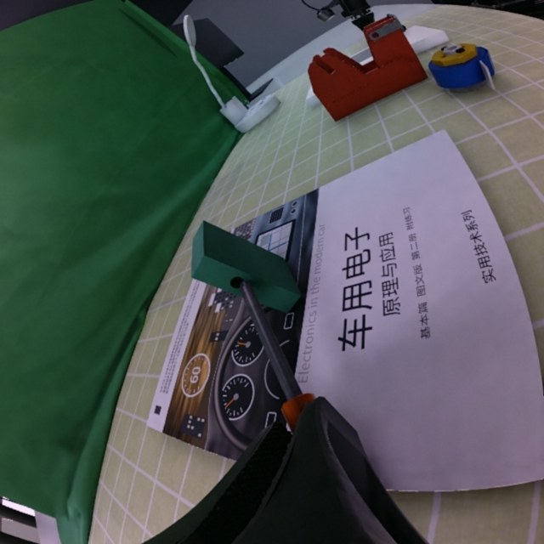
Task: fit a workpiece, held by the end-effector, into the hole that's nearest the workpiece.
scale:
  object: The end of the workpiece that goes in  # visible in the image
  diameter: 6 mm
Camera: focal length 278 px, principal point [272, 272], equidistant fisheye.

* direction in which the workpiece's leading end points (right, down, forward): [-0.37, -0.67, 0.65]
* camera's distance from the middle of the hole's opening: 13.2 cm
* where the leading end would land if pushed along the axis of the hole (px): [243, 281]
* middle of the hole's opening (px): [237, 282]
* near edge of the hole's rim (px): [235, 277]
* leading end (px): [243, 284]
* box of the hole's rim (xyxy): [230, 276, 244, 288]
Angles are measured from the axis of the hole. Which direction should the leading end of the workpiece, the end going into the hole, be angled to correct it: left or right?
right
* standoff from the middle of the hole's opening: 2.1 mm
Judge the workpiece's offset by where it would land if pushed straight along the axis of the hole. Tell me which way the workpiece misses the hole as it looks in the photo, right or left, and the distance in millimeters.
Right, 2.9 millimeters
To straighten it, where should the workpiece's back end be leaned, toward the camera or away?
It should be leaned toward the camera.
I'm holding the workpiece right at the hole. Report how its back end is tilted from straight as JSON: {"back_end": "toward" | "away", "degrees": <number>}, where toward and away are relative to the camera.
{"back_end": "away", "degrees": 11}
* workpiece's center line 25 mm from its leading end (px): [262, 325]
